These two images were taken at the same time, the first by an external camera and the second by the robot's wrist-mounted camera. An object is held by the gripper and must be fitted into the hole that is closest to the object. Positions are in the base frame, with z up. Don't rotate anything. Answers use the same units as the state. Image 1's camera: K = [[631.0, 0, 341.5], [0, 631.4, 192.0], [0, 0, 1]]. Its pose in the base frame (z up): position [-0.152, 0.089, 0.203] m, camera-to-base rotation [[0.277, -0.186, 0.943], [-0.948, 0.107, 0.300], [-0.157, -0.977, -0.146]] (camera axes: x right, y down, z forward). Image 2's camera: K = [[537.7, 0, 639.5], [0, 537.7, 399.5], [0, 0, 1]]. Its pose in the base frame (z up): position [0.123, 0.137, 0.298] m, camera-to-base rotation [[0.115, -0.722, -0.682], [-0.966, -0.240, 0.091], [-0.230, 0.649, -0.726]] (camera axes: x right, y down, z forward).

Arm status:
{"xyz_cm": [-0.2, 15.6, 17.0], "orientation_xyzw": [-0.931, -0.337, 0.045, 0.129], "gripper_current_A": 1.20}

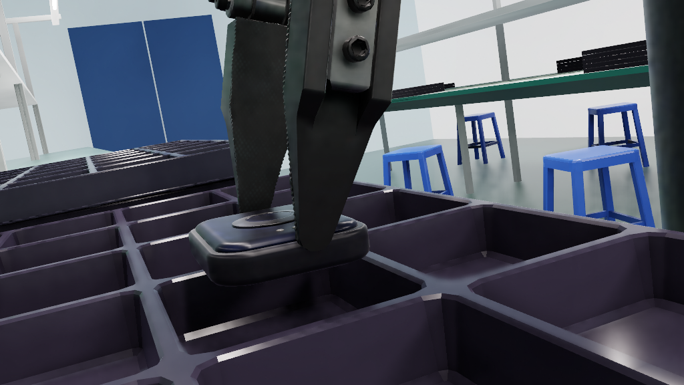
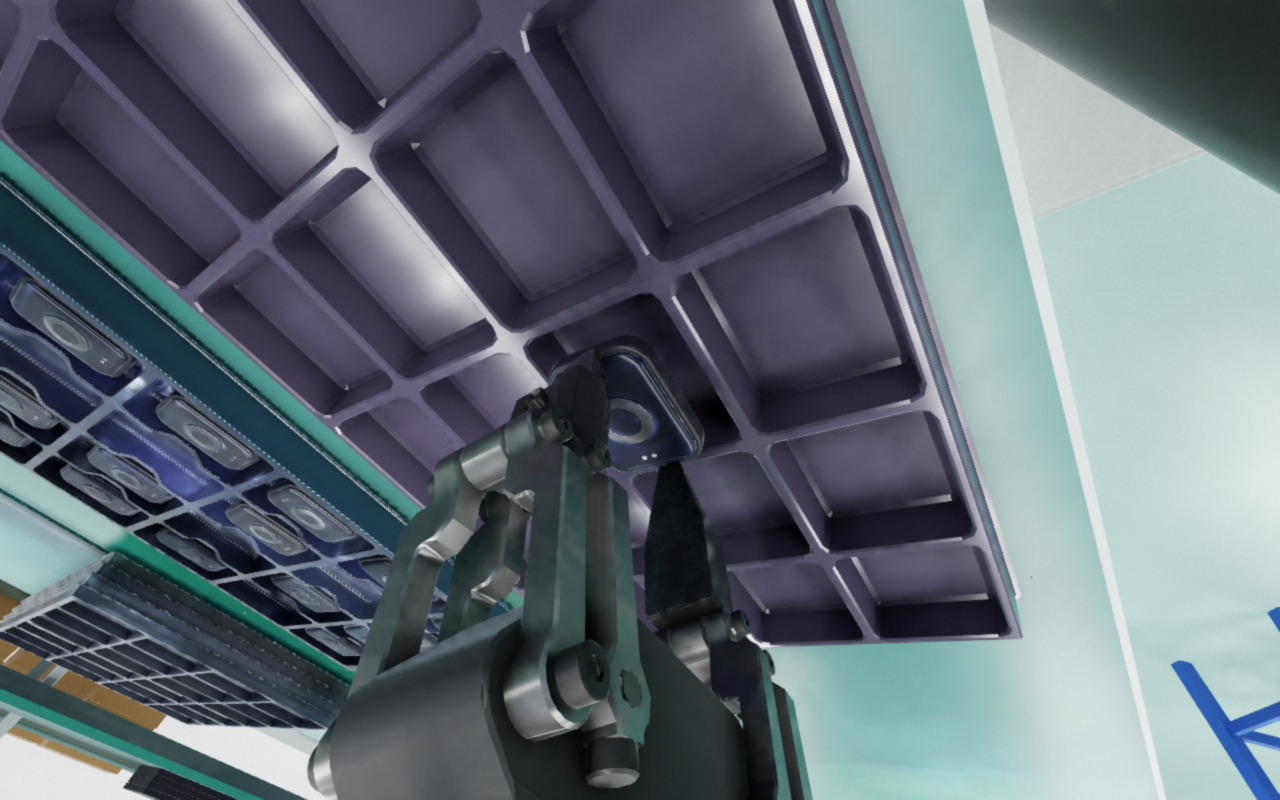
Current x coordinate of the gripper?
-0.2
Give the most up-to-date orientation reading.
[-0.931, -0.337, 0.045, 0.129]
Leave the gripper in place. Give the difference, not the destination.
[0.0, 0.0, 0.0]
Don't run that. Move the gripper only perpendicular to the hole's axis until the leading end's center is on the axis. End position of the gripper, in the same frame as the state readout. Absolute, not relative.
[-0.5, 15.6, 17.0]
